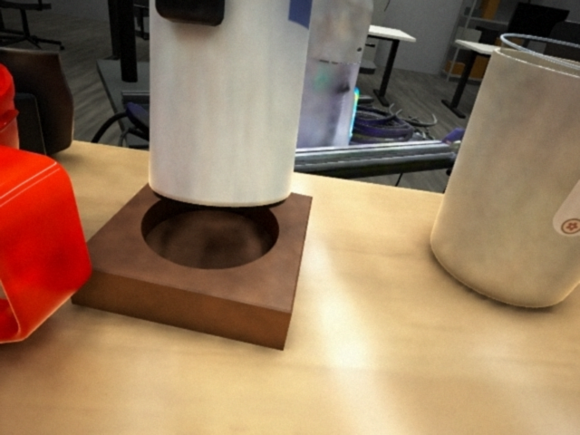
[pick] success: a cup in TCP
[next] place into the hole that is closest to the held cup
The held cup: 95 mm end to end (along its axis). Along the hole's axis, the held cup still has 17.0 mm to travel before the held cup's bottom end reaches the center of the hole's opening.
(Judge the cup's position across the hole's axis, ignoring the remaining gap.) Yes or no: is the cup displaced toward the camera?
No
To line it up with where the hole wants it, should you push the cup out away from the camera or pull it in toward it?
Pull in
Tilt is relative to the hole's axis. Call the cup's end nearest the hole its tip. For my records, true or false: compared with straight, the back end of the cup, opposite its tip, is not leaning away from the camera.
False
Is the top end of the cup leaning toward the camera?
No
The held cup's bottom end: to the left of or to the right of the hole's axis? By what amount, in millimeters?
3.2 mm right
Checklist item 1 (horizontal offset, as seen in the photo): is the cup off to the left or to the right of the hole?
Right
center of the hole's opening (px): x=213, y=222
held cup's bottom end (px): x=222, y=192
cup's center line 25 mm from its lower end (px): x=225, y=139
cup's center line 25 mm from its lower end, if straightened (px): x=226, y=143
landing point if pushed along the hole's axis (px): x=219, y=221
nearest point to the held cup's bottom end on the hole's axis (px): x=215, y=193
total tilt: 16°
